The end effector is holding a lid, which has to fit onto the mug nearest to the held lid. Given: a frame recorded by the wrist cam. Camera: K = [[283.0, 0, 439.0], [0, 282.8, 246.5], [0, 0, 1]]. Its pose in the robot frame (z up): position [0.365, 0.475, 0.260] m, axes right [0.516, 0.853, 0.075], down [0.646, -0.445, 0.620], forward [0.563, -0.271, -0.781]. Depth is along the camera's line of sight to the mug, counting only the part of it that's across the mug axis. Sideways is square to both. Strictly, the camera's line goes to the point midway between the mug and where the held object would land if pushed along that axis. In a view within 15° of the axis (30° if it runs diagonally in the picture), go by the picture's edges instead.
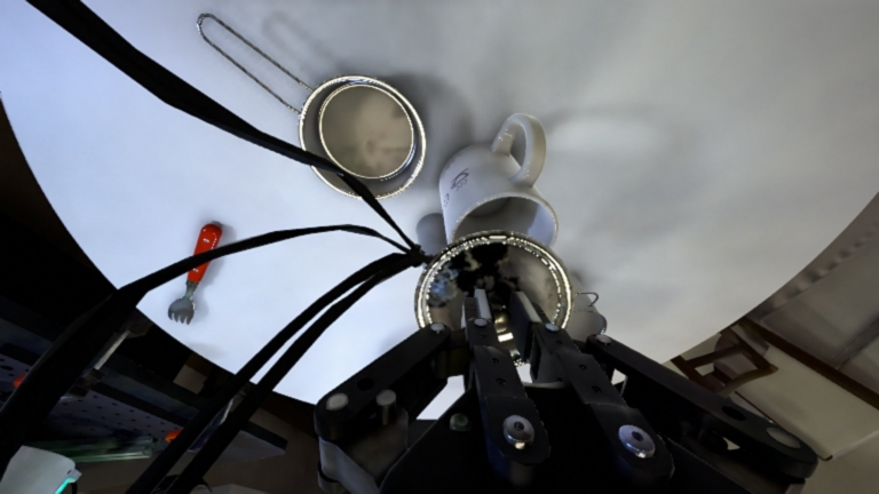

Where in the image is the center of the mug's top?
(503, 242)
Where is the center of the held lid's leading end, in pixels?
(492, 304)
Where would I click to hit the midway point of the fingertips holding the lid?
(496, 305)
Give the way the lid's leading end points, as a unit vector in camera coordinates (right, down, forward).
[0.03, -0.32, 0.95]
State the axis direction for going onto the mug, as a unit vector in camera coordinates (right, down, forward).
[-0.08, -0.62, 0.78]
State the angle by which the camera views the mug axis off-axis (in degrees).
41.0°
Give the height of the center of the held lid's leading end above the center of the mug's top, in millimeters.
49 mm
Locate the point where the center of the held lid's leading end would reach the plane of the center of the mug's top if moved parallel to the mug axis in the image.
(478, 254)
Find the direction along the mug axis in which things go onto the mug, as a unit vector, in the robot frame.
[0.00, 0.00, -1.00]
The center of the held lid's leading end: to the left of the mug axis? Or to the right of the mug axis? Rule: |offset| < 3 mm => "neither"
left
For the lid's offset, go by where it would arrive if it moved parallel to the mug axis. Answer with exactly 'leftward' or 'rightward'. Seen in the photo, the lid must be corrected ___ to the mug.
rightward
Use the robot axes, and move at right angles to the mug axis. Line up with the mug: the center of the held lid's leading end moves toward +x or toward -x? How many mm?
0 mm
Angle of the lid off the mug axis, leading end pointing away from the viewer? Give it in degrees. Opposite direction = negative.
20.6
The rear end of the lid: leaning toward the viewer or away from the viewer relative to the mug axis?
toward
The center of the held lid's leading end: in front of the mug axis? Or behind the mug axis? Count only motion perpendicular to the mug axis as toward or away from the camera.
behind
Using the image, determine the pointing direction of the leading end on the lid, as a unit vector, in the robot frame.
[0.34, -0.09, -0.94]
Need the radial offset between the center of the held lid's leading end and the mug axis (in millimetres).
21 mm
